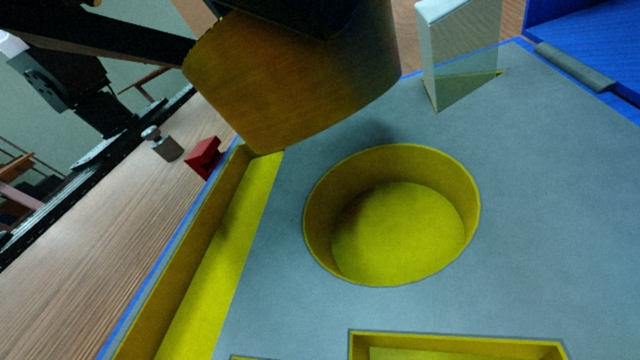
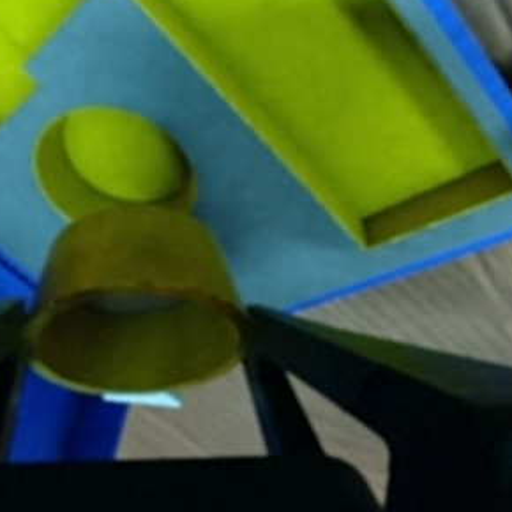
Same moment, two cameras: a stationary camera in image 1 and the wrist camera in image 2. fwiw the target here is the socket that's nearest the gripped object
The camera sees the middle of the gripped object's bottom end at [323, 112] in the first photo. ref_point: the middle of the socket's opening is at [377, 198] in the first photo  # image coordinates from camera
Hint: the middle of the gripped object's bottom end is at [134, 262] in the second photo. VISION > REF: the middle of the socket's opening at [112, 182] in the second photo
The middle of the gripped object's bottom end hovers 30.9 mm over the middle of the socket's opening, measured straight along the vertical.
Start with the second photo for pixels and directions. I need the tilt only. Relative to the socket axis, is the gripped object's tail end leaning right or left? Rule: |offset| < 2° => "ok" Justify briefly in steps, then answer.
Leading end at [134, 262]
20 mm back along its center line: [136, 326]
If it were straight, that would be at [115, 320]
The difference has a component of 21.9 px right
At about 3.88 px/mm, that's 21.9 / 3.88 = 5.6 mm
Its tail end leans asin(5.6 / 20) = 16° that way, so its leading end points left
Answer: right
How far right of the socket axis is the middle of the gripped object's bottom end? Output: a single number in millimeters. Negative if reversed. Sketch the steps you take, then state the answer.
Leading end at [134, 262], socket at [112, 182]
Gap along the axis ≈ 30.9 mm
Pushed straight in, it lands at [156, 194]
Its miss has a component of 45.5 px right
Scale that way ≈ 2.89 px/mm
Offset = 45.5 / 2.89 = 15.7 mm
Answer: 15.7
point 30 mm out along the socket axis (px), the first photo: [350, 129]
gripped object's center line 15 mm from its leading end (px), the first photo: [299, 65]
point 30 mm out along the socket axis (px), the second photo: [84, 244]
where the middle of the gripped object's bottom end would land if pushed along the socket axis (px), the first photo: [353, 176]
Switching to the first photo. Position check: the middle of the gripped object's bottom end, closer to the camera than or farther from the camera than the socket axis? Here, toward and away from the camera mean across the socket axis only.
farther
